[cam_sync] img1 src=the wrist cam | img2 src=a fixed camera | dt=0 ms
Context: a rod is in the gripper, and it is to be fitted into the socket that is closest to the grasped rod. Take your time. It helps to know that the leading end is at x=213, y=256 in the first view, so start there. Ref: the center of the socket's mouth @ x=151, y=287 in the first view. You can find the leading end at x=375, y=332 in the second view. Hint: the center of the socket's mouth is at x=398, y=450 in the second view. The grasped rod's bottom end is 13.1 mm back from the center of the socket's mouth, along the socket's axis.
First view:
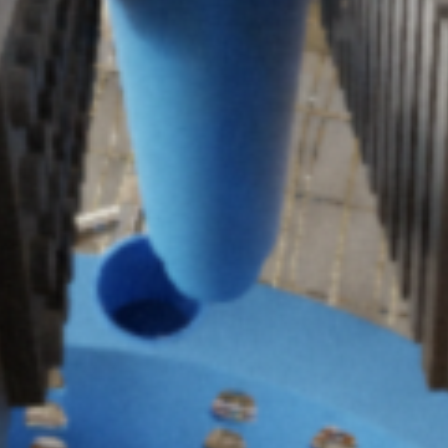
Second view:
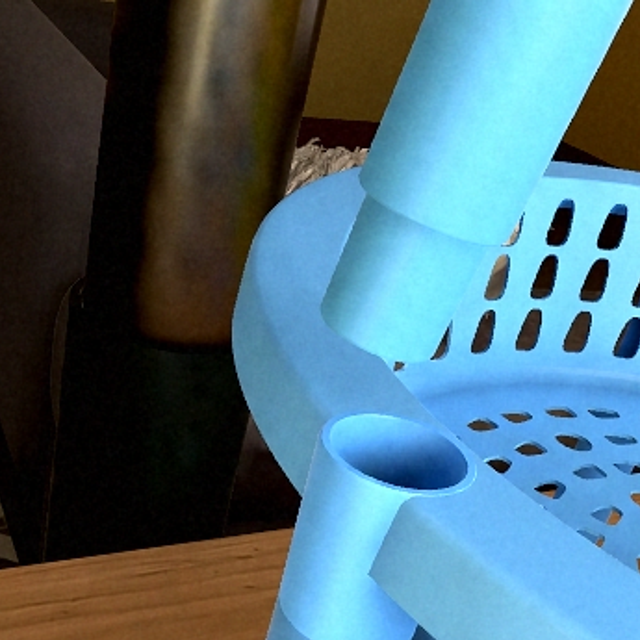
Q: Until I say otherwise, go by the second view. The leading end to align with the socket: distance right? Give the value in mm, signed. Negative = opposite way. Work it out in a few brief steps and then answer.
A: Leading end at x=375, y=332, socket at x=398, y=450
Gap along the axis ≈ 13.1 mm
Pushed straight in, it lands at x=351, y=414
Its miss has a component of 55.3 px left
Scale that way ≈ 7.0 px/mm
Offset = 55.3 / 7.0 = 7.9 mm
=> 7.9
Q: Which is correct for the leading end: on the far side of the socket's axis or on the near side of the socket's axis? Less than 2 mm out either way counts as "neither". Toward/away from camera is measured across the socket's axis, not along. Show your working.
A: The second view: leading end at x=375, y=332, socket at x=398, y=450
The first view: leading end at x=213, y=256, socket at x=151, y=287
Let g be the gap along the axis, d the offset away from the second view's camera, and s the offset to the right in the second view
s ≈ -7.9 mm
In the second view it looks 14.6 mm out along the axis: 0.89 g + 0.46 d + 0.01 s = 14.6
In the first view it looks 6.0 mm out along the axis: 0.42 g - 0.66 d - 0.63 s = 6.0
Solving: g = 13.0 mm, d = 6.7 mm
=> far side
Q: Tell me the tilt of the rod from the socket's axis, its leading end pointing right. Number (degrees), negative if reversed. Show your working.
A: Leading end at x=375, y=332
30 mm back along its center line: x=474, y=118
If it were straight, that would be at x=439, y=109
The difference has a component of 35.9 px right
At about 8.15 px/mm, that's 35.9 / 8.15 = 4.4 mm
Its rear end leans asin(4.4 / 30) = 8° that way, so its leading end points left
=> -8
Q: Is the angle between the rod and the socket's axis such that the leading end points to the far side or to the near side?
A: near side
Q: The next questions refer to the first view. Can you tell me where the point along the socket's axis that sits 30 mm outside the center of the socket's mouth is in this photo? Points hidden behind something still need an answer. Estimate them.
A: x=156, y=208
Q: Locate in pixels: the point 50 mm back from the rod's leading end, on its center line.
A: x=211, y=138
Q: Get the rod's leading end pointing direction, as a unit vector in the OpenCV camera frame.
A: [0.06, 0.43, 0.90]
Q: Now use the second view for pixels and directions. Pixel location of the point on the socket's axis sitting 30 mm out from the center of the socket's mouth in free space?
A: x=465, y=244
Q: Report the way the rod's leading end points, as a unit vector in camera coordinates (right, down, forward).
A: [-0.33, 0.78, 0.54]
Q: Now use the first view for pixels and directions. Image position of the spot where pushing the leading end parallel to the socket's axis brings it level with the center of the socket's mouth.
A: x=209, y=288
